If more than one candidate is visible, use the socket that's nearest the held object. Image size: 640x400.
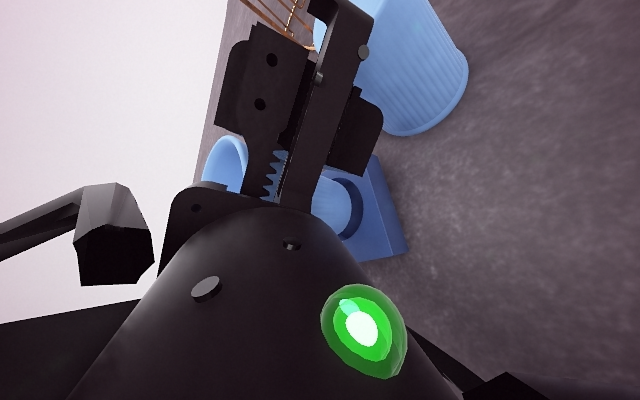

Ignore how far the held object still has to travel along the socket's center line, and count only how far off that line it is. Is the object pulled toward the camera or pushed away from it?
pushed
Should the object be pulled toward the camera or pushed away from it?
pulled
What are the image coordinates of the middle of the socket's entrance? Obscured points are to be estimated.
(335, 209)
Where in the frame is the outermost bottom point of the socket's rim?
(333, 241)
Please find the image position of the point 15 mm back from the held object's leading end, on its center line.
(318, 207)
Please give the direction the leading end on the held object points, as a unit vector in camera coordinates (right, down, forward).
[0.70, 0.08, 0.71]
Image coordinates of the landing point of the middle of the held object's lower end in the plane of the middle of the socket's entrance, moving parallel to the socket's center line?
(332, 208)
